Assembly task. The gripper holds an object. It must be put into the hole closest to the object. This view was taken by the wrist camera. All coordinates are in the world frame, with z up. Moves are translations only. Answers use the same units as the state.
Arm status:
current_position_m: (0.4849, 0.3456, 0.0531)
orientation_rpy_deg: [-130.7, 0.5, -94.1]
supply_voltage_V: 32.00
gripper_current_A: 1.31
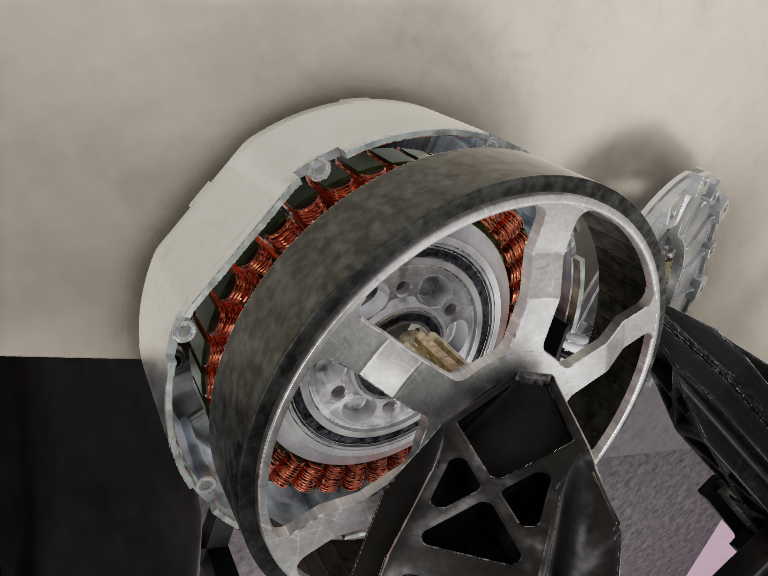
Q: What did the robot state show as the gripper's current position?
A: (0.4849, 0.3456, 0.0531)
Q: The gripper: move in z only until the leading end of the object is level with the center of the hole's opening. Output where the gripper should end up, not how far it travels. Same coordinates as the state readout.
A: (0.4849, 0.3456, 0.0511)
